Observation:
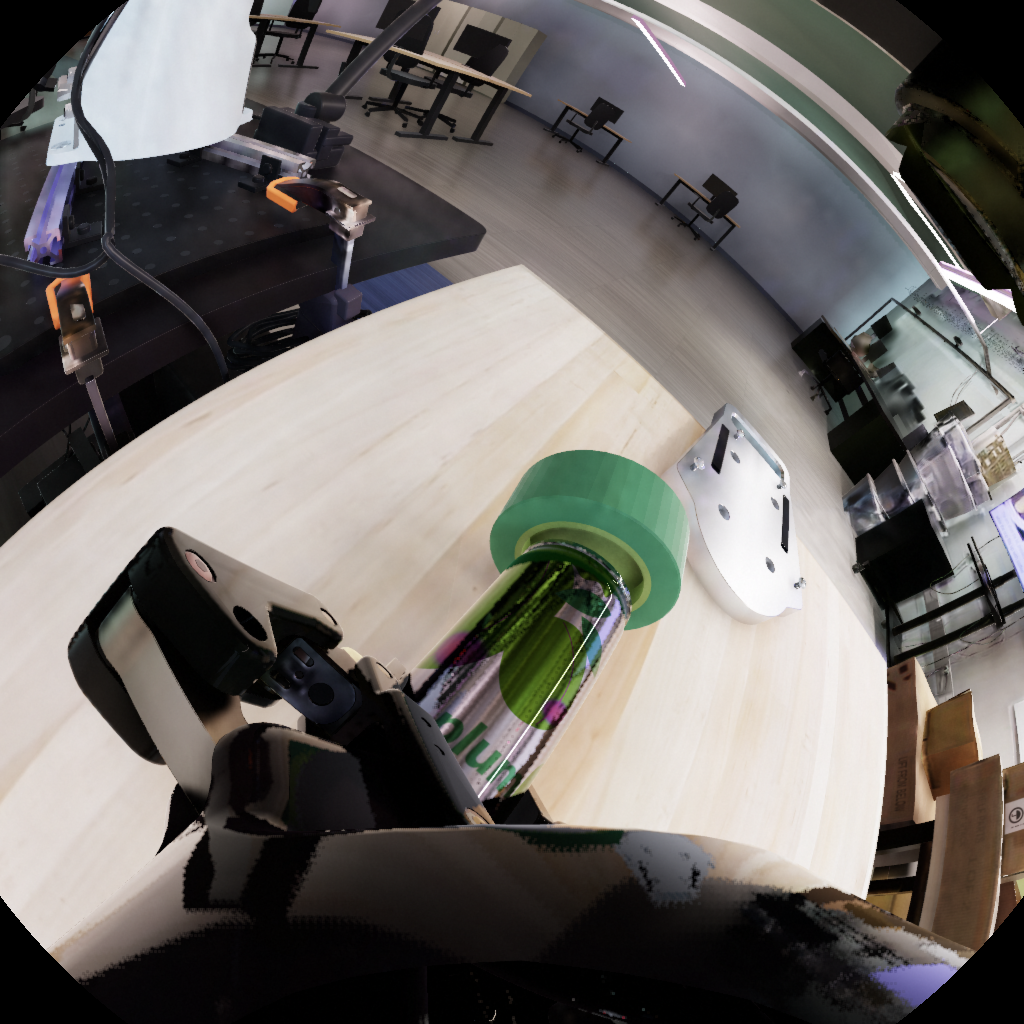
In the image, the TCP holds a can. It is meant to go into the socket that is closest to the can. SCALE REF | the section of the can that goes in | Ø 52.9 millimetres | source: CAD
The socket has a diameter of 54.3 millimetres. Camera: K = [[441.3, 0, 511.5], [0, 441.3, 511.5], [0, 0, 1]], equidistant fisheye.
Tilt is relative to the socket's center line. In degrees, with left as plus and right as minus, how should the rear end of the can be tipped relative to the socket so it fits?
-10.7°
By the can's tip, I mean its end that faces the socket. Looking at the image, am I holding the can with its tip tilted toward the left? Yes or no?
No
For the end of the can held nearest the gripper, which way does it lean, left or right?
left
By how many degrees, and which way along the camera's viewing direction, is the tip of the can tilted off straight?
5.2° away from the camera
